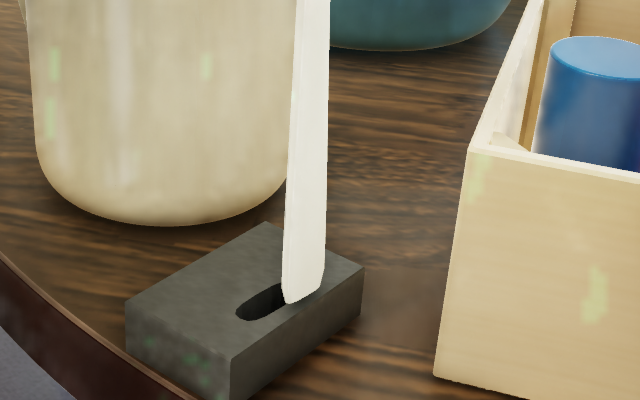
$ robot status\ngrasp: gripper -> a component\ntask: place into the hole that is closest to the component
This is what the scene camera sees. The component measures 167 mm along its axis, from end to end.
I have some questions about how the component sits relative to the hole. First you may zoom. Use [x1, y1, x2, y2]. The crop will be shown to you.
[120, 30, 440, 350]
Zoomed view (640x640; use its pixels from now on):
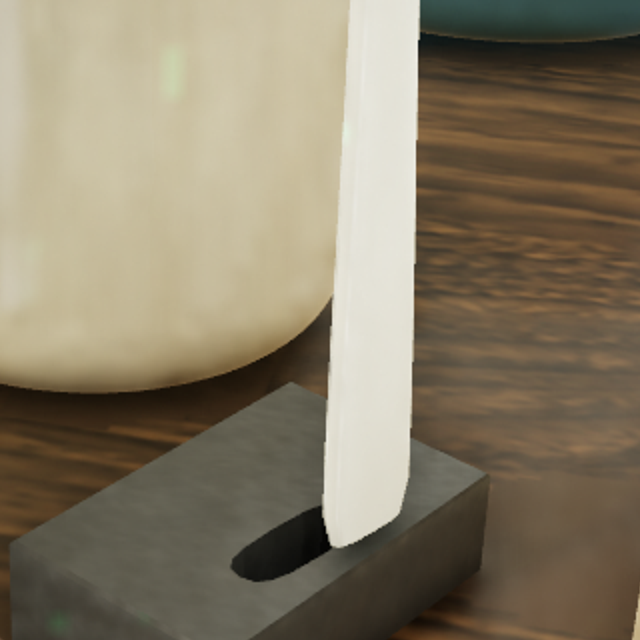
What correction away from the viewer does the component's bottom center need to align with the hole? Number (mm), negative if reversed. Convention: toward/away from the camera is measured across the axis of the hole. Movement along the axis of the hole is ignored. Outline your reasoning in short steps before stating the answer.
Bottom at (365, 527), hole at (298, 541)
Gap along the axis ≈ 1.8 mm
Pushed straight in, it lands at (364, 539)
Its miss has a component of 5.4 px away from the viewer
Scale that way ≈ 4.89 px/mm
Offset = 5.4 / 4.89 = 1.1 mm
=> -1.1
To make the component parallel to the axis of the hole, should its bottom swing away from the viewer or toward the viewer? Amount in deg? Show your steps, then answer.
Bottom at (365, 527)
50 mm back along its center line: (380, 123)
If it were straight, that would be at (394, 139)
The difference has a component of 17.4 px away from the viewer
At about 3.78 px/mm, that's 17.4 / 3.78 = 4.6 mm
Its upper end leans asin(4.6 / 50) = 5° that way, so its bottom points toward the viewer
=> Away, 5°
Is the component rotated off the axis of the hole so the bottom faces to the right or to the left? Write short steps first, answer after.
Bottom at (365, 527)
50 mm back along its center line: (380, 123)
If it were straight, that would be at (394, 139)
The difference has a component of 14.3 px to the left
At about 9.33 px/mm, that's 14.3 / 9.33 = 1.5 mm
Its upper end leans asin(1.5 / 50) = 2° that way, so its bottom points to the right
=> Right
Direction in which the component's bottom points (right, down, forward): [-0.04, 0.91, 0.41]
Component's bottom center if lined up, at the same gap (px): (299, 528)
